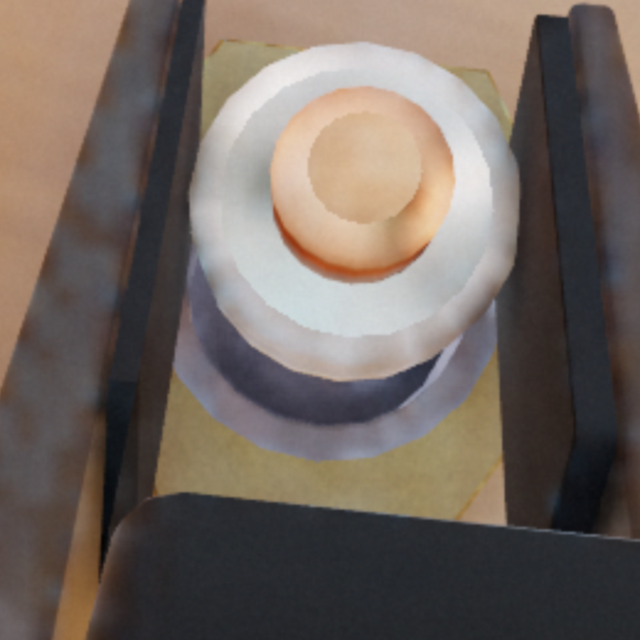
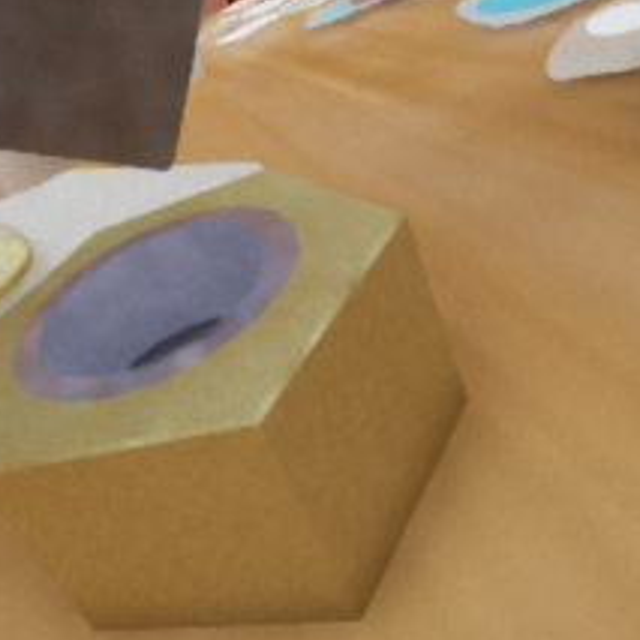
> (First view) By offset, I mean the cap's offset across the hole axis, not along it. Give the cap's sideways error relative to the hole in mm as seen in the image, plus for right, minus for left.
+0.9 mm
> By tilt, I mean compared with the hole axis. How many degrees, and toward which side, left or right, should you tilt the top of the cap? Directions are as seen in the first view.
2 degrees, right
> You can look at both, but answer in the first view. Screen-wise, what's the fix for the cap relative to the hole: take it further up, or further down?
Take it further down on the screen.
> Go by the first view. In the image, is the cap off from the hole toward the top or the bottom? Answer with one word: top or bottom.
top
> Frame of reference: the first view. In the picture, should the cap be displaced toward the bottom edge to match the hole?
Yes
